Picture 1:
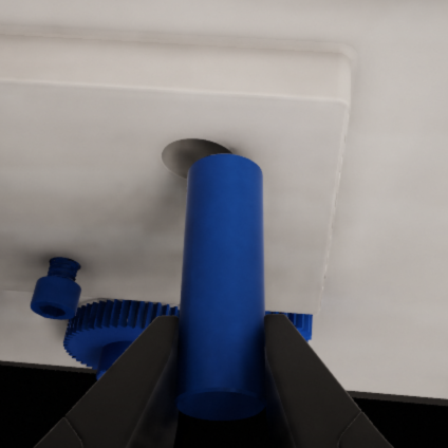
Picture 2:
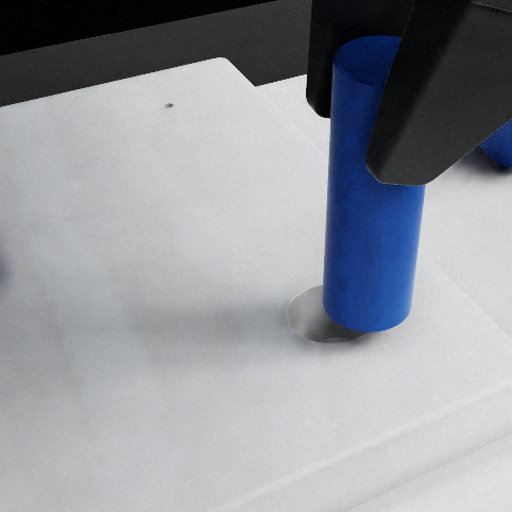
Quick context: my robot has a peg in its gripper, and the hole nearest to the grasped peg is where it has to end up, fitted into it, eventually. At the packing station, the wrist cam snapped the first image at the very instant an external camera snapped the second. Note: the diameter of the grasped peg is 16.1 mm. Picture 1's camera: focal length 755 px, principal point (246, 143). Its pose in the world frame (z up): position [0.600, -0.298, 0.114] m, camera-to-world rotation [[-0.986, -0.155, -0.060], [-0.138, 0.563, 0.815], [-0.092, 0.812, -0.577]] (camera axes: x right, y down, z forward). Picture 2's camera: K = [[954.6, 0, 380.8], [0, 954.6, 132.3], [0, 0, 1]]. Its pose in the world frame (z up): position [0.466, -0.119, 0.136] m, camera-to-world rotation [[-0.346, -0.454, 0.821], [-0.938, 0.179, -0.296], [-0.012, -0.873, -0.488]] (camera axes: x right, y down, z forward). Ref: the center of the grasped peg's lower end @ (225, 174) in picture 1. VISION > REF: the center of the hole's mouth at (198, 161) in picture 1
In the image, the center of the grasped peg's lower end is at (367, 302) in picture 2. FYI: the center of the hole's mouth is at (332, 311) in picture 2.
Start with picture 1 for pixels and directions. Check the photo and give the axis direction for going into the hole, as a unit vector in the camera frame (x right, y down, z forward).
[0.09, -0.81, 0.58]

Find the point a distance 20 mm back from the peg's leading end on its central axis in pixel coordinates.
(223, 256)

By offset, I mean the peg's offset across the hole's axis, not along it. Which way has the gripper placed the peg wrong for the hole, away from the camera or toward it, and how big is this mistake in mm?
Toward the camera, 4.6 mm.

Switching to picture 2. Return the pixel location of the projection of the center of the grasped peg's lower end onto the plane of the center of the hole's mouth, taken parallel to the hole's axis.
(367, 325)

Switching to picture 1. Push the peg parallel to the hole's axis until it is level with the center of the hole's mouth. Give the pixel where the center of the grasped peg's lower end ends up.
(228, 153)

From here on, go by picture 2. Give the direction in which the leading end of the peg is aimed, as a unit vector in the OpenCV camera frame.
[-0.07, 0.84, 0.54]

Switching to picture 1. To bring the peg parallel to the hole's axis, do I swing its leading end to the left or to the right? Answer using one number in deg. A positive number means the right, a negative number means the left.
5

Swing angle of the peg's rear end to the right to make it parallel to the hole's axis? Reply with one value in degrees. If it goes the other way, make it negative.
-5

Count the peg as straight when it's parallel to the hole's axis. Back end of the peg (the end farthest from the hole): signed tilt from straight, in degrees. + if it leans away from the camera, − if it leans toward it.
-3°

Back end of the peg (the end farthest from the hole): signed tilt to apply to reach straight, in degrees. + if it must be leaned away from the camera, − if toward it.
3°

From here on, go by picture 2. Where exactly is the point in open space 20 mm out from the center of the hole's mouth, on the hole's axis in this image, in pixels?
(328, 222)

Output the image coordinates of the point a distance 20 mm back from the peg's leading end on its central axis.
(374, 213)

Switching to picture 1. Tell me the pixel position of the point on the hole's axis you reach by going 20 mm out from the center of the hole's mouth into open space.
(186, 240)

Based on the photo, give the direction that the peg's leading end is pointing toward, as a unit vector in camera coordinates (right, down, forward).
[0.00, -0.79, 0.61]

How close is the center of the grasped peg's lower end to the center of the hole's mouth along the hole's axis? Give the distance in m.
0.0054 m
